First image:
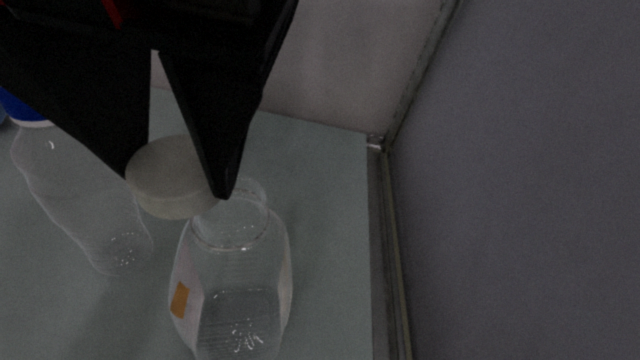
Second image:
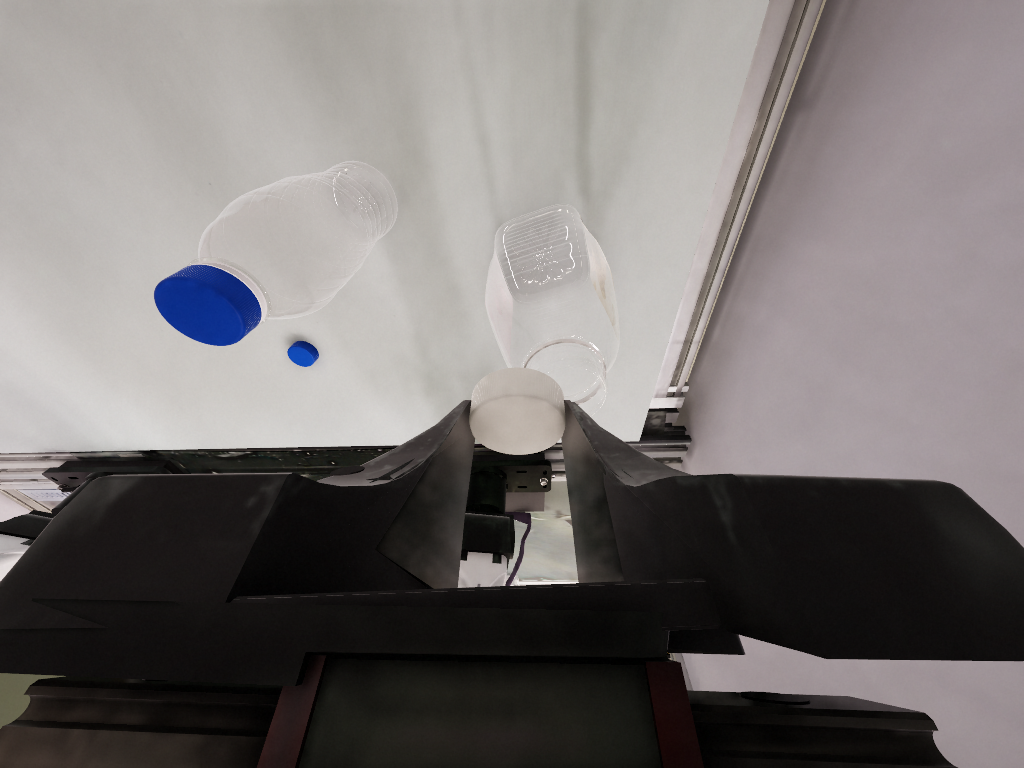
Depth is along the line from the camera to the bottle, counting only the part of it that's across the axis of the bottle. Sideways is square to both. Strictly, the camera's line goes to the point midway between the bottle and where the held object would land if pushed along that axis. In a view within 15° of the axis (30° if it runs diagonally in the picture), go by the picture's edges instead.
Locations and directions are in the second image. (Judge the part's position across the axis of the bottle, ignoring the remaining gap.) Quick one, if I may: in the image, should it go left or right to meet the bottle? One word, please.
right
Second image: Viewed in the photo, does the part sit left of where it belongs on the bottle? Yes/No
Yes
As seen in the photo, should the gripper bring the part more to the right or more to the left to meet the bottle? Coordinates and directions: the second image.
It should bring it more to the right.
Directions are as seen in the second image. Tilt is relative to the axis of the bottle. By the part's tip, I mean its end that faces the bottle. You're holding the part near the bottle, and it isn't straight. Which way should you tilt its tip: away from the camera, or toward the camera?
away
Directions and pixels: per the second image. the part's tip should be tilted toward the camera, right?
no
